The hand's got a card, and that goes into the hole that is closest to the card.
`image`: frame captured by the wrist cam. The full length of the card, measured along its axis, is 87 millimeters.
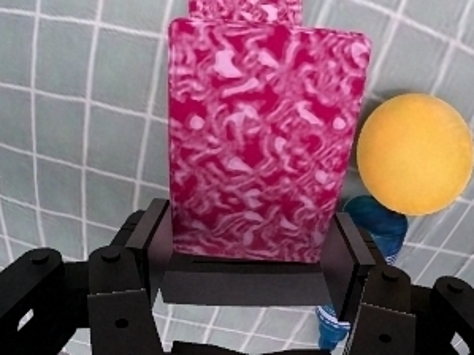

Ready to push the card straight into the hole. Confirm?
Not yet. Swing the card's back end 5° left, pivoting on its leading end. Shift the card 0.9 mm left and 20.0 mm away from the camera. Then guide it straight in.
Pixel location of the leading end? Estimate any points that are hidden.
(246, 259)
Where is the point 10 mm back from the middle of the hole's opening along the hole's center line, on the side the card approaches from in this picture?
(244, 247)
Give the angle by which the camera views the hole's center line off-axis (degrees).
43°
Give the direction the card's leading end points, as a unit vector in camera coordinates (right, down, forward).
[-0.08, 0.85, 0.53]
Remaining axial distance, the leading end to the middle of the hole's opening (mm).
23.0 mm
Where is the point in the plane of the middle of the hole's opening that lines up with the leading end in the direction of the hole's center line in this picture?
(246, 295)
